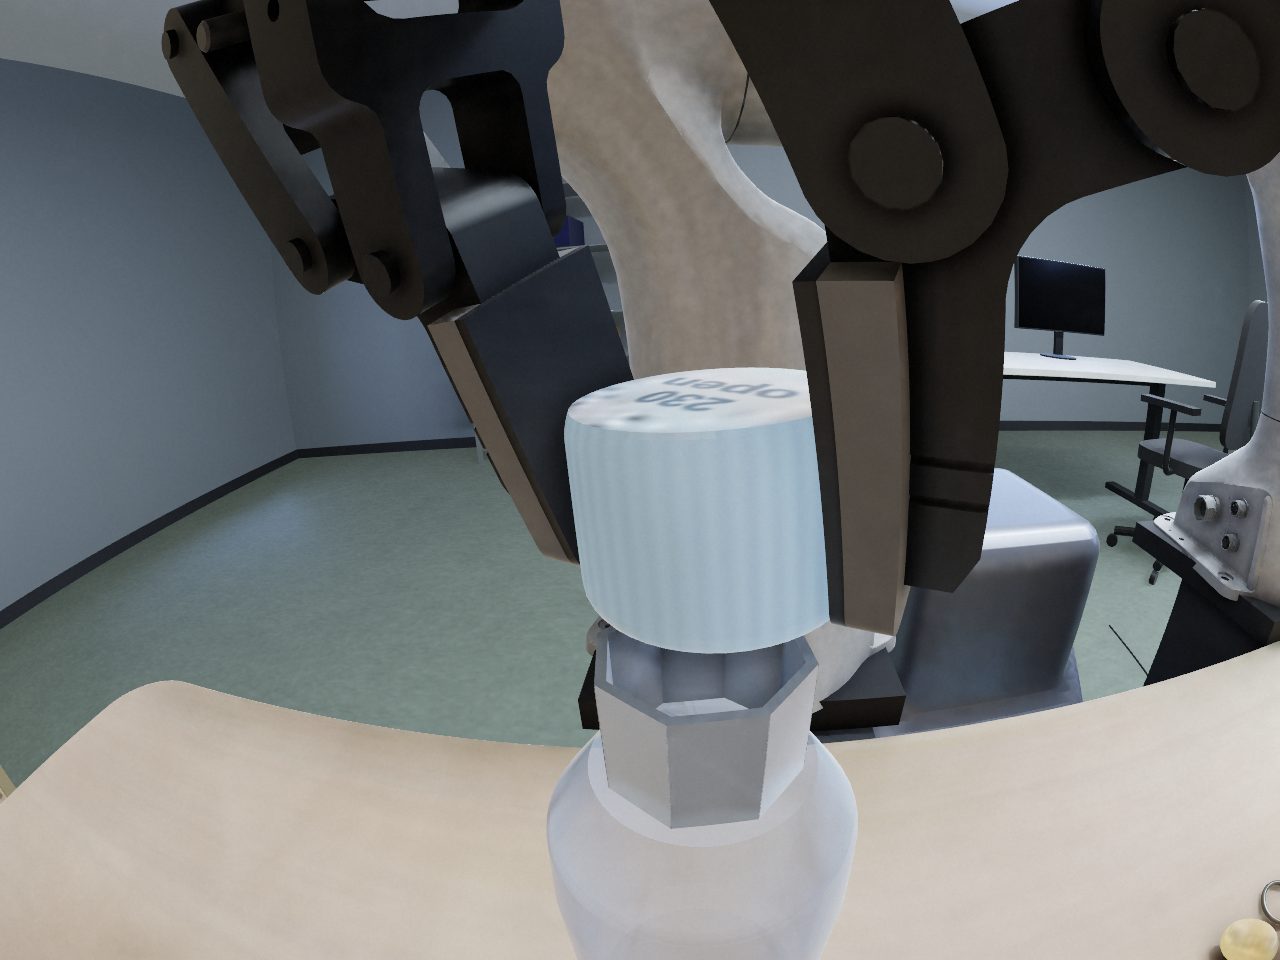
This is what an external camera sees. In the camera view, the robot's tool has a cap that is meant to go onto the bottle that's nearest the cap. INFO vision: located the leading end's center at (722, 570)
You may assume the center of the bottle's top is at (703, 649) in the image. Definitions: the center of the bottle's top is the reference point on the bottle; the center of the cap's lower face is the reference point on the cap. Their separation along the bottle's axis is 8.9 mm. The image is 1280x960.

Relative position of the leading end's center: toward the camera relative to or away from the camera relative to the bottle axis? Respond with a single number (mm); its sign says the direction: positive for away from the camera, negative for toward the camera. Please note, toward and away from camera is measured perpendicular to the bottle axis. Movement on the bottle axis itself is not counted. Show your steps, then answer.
Leading end at (722, 570), bottle at (703, 649)
Gap along the axis ≈ 8.9 mm
Pushed straight on, it lands at (721, 630)
Its miss has a component of 19.0 px away from the camera
Scale that way ≈ 4.4 px/mm
Offset = 19.0 / 4.4 = 4.3 mm
Final answer: 4.3
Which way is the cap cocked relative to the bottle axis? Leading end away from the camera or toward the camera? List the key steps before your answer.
Leading end at (722, 570)
20 mm back along its center line: (711, 412)
If it were straight, that would be at (719, 409)
The difference has a component of 1.6 px toward the camera
At about 1.73 px/mm, that's 1.6 / 1.73 = 0.9 mm
Its top leans asin(0.9 / 20) = 3° that way, so its leading end points away from the camera
Final answer: away
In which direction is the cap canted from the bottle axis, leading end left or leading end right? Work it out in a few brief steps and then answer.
Leading end at (722, 570)
20 mm back along its center line: (711, 412)
If it were straight, that would be at (719, 409)
The difference has a component of 8.1 px left
At about 8.99 px/mm, that's 8.1 / 8.99 = 0.9 mm
Its top leans asin(0.9 / 20) = 3° that way, so its leading end points right
Final answer: right
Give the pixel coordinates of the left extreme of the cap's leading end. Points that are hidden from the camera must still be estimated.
(587, 576)
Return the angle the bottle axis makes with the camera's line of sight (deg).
55
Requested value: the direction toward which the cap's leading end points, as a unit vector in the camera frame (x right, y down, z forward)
[0.11, 0.93, 0.34]
